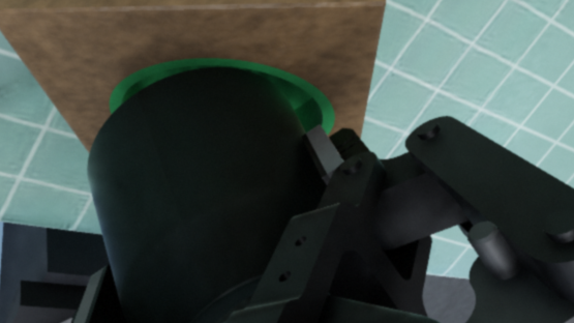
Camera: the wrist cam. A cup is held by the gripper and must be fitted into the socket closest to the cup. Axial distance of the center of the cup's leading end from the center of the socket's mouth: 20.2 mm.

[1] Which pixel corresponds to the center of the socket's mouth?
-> [221, 118]
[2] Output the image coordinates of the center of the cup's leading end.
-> [196, 156]
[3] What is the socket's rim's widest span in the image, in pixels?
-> 202 px
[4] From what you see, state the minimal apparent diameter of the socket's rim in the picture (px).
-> 92 px
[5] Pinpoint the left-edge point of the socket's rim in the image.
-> [121, 110]
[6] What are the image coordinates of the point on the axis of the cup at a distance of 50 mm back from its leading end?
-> [243, 274]
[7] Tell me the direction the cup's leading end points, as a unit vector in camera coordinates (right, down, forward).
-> [-0.29, -0.54, 0.79]
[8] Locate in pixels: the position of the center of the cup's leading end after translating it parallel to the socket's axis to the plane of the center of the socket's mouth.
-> [201, 105]
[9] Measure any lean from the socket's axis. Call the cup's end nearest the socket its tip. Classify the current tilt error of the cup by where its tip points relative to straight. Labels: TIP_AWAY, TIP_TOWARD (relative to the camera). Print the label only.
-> TIP_AWAY
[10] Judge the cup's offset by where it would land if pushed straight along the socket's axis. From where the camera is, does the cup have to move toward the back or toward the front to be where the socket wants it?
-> back
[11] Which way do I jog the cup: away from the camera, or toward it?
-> away
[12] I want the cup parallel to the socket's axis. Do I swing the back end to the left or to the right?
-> Left
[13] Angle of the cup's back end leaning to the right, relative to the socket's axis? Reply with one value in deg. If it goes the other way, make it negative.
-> 19.7
